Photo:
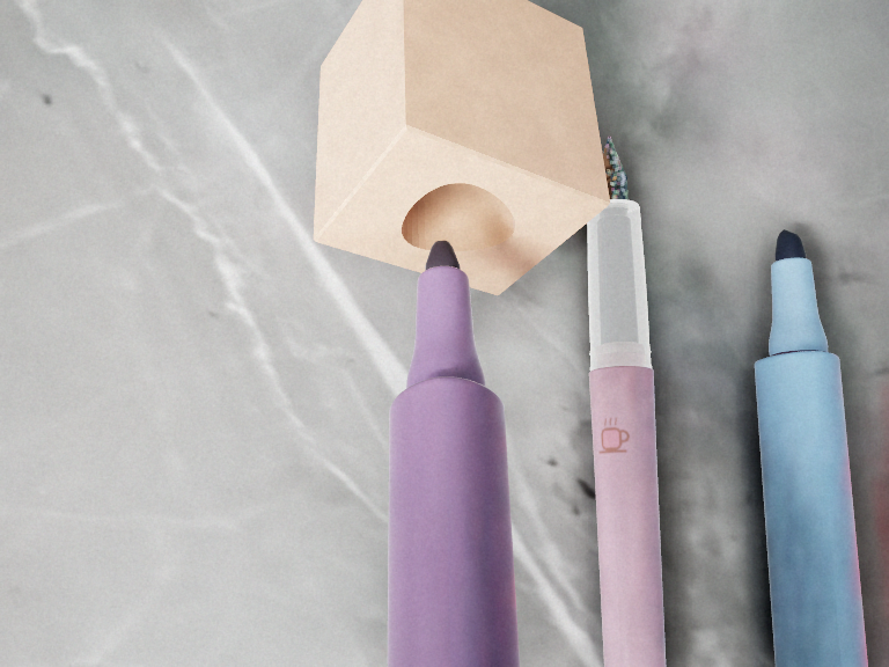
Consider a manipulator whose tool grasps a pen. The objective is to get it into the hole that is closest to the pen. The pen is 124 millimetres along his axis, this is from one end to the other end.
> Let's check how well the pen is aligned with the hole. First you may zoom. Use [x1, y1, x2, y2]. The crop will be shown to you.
[70, 100, 620, 650]
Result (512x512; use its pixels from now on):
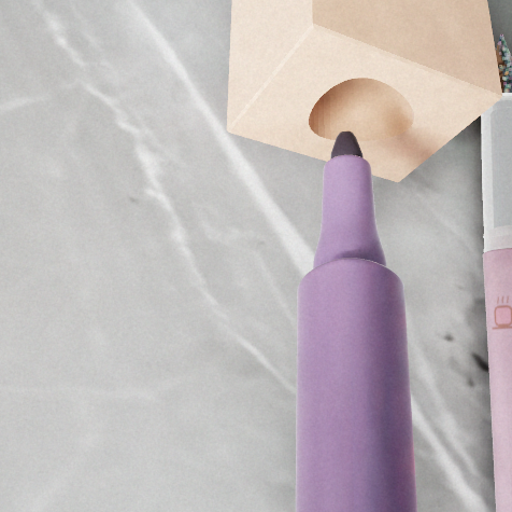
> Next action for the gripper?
Move the pen 2.5 mm to the right and 3.8 mm further from the camera. Then push it straight in.
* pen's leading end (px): [346, 129]
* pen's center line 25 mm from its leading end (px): [350, 273]
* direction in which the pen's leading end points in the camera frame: [-0.02, -0.88, 0.48]
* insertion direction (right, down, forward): [-0.04, -0.88, 0.48]
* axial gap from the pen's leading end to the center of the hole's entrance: 5.7 mm
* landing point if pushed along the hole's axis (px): [345, 100]
